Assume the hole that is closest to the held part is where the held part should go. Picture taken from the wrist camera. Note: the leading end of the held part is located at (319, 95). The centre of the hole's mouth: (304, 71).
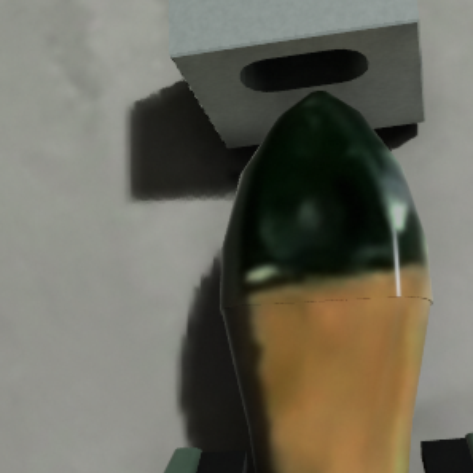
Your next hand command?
Tilt the held part's tail end 4 degrees to the right, pivoting on its leading end. Shift the held part 2.5 mm to the left and 4.0 mm further from the camera. Then push it straight in.
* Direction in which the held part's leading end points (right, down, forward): [-0.05, -0.92, 0.39]
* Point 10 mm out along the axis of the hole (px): (308, 117)
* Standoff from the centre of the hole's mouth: 7.4 mm
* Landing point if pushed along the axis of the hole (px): (316, 61)
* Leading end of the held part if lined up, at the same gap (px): (307, 105)
